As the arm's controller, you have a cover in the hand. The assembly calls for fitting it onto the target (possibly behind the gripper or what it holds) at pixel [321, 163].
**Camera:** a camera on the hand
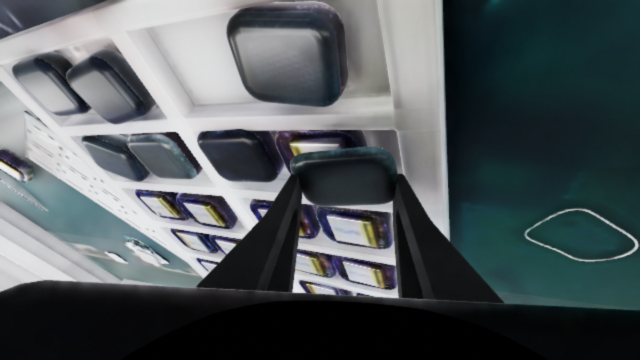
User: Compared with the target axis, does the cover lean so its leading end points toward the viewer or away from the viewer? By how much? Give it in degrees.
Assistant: 0°
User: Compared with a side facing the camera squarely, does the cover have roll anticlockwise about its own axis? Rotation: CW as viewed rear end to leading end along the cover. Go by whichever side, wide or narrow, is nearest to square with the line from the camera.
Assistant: Yes
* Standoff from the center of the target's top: 1.26 cm
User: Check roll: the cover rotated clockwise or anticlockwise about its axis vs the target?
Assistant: Clockwise
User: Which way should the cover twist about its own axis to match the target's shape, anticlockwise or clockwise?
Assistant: Anticlockwise
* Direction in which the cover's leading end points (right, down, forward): [0.13, -0.79, 0.60]
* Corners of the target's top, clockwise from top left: (287, 143), (340, 142), (353, 183), (304, 180)
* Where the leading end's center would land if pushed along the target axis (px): (353, 159)
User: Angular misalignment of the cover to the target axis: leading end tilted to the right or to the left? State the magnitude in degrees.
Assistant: 13° left
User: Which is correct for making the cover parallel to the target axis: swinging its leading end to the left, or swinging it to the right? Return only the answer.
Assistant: Right
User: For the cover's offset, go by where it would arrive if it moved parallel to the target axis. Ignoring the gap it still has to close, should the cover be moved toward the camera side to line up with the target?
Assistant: No
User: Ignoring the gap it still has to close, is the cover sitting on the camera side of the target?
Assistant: Yes
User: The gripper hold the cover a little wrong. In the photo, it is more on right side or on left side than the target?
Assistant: Right side
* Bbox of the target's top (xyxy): [287, 142, 353, 183]
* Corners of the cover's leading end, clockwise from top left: (283, 154), (393, 143), (401, 200), (309, 204)
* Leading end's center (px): (345, 178)
